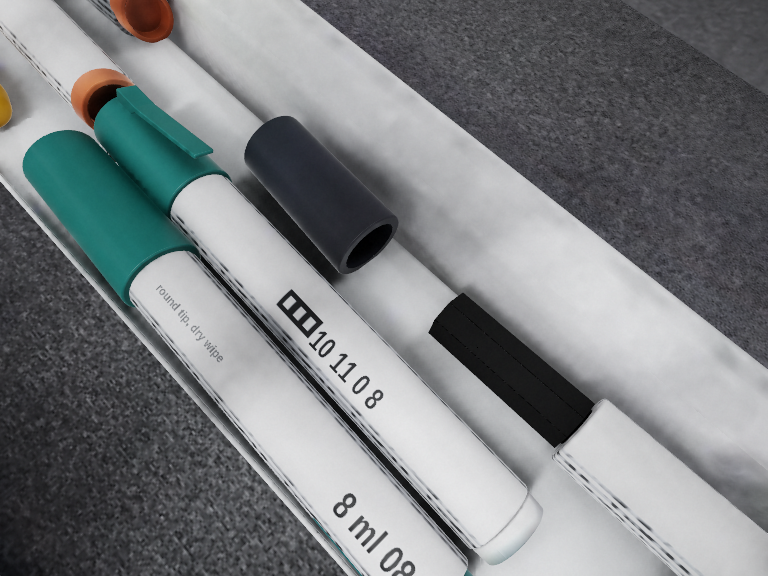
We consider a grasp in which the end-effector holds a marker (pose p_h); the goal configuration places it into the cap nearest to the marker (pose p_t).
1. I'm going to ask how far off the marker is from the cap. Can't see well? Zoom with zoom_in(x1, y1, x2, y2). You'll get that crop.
zoom_in(300, 130, 660, 490)
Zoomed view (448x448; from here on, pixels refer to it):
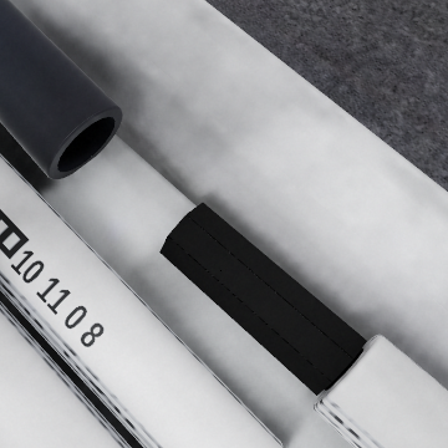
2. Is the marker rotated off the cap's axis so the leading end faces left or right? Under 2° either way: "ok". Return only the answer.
left
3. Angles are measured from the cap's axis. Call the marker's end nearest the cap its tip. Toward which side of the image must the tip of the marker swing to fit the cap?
Right
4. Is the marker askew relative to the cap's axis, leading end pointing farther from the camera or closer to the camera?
farther
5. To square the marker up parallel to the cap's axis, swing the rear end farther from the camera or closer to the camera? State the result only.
farther
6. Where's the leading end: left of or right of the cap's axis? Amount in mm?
right, 2.5 mm
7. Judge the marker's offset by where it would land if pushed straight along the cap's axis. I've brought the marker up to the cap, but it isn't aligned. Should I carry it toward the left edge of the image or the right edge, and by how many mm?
The left edge, 2.5 mm
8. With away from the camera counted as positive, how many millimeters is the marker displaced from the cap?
4.3 mm
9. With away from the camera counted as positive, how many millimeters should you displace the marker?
-4.3 mm
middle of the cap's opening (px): (85, 143)
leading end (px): (183, 228)
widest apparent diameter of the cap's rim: 76 px
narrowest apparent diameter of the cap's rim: 25 px
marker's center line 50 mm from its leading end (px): (401, 420)
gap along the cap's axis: 25.5 mm
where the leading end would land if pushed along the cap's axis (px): (99, 140)
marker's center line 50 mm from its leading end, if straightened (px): (378, 432)
